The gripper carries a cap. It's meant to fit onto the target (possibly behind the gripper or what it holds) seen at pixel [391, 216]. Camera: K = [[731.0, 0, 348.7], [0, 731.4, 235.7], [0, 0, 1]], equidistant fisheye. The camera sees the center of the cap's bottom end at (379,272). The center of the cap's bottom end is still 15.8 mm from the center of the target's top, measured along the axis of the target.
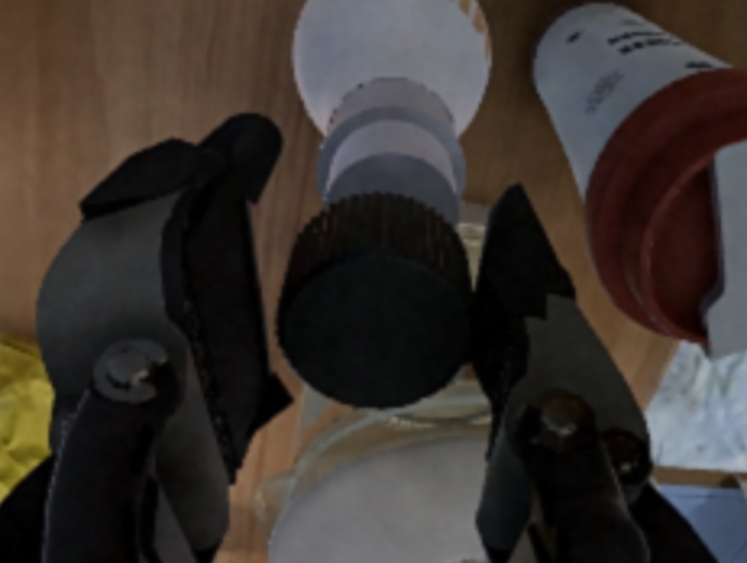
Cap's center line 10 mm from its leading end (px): (377,305)
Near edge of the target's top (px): (392,152)
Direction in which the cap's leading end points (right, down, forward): [0.05, -0.48, 0.87]
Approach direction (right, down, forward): [0.05, -0.49, 0.87]
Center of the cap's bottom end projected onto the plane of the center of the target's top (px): (380,229)

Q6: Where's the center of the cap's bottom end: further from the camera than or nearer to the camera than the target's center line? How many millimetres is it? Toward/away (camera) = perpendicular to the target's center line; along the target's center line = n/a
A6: 2.9 mm further

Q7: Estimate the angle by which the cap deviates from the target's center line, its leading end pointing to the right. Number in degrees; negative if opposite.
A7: 0.0
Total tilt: 0.2 deg
